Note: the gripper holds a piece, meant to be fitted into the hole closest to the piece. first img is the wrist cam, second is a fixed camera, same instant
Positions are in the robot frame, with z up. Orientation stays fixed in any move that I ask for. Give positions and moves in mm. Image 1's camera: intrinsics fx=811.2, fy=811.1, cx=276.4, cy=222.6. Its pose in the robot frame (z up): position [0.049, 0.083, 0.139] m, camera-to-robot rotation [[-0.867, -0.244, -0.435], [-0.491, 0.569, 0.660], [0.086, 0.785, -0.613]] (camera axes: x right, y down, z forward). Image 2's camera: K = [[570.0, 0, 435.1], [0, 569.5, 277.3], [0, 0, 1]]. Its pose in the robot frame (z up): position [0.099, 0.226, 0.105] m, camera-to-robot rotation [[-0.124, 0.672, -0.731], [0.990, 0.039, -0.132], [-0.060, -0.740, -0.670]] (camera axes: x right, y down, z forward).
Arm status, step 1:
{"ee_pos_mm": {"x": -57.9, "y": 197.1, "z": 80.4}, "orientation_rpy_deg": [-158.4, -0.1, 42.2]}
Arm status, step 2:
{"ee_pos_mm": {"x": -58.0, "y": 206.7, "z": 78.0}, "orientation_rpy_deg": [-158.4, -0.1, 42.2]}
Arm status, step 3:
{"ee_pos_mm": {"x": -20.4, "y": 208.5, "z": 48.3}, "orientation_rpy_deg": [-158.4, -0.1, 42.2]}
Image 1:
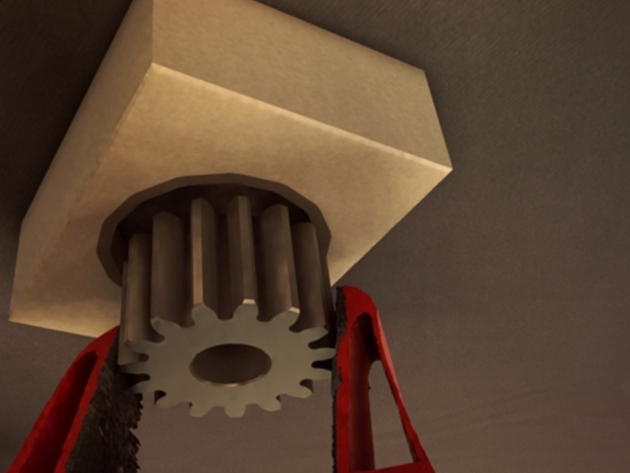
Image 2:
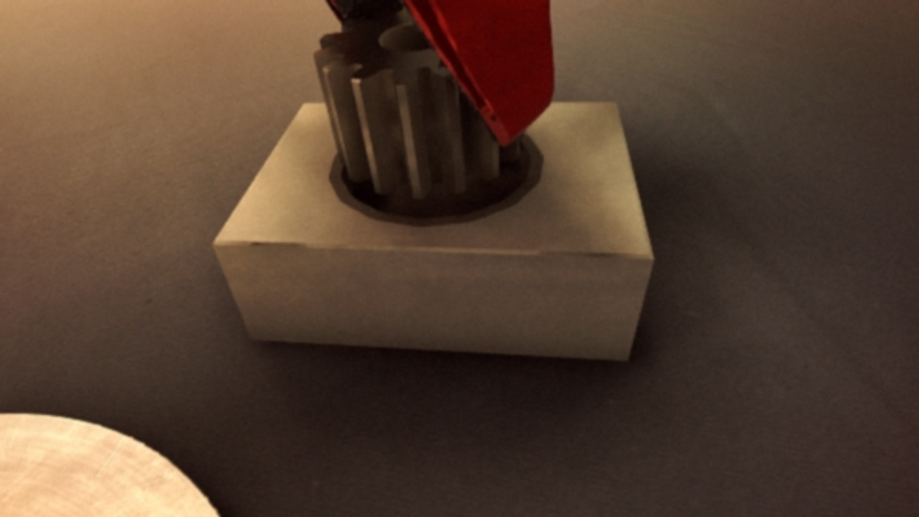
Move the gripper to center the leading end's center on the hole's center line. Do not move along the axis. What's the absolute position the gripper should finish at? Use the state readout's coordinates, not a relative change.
{"x": -18.7, "y": 209.6, "z": 48.3}

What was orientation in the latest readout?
[-158.4, -0.1, 42.2]

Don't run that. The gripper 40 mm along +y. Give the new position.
{"x": -20.4, "y": 248.5, "z": 48.3}

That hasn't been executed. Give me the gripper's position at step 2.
{"x": -58.0, "y": 206.7, "z": 78.0}

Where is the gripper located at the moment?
{"x": -20.4, "y": 208.5, "z": 48.3}
